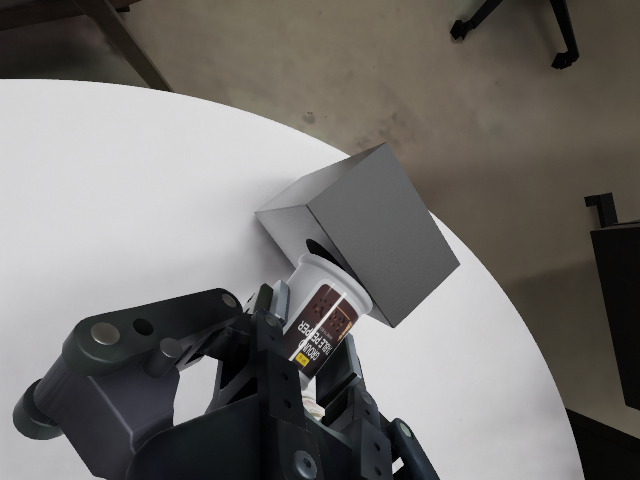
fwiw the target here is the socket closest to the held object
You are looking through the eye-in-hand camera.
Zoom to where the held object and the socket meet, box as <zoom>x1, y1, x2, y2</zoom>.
<zoom>240, 200, 440, 400</zoom>
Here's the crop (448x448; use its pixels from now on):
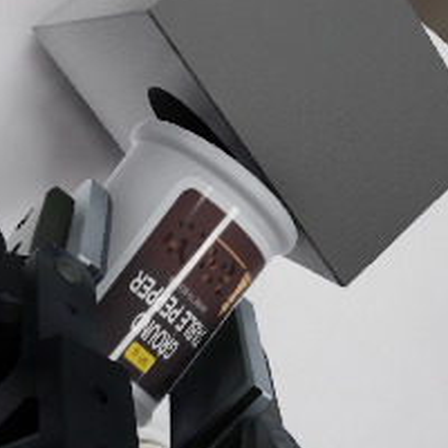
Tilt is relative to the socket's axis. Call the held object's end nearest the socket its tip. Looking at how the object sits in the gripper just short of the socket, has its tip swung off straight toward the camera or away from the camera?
Its tip has swung 4° away from the camera.
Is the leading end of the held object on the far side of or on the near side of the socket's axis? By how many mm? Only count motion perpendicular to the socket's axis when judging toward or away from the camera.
Unclear from this view: somewhere between 19.0 mm to the near side and 7.0 mm to the near side. A closer look or another angle would help.
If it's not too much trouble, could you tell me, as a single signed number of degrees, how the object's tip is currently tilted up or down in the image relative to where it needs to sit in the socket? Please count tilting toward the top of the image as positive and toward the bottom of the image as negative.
+11°
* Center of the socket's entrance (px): (207,158)
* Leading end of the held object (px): (217,181)
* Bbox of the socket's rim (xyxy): [147, 86, 270, 228]
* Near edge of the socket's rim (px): (223,142)
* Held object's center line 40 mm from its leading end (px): (106,325)
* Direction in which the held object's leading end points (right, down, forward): [0.61, -0.73, 0.32]
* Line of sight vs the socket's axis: 78°
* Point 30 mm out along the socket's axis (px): (113,237)
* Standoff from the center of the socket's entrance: 4.8 mm
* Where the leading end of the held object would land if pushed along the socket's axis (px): (232,168)
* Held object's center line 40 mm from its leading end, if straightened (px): (80,300)
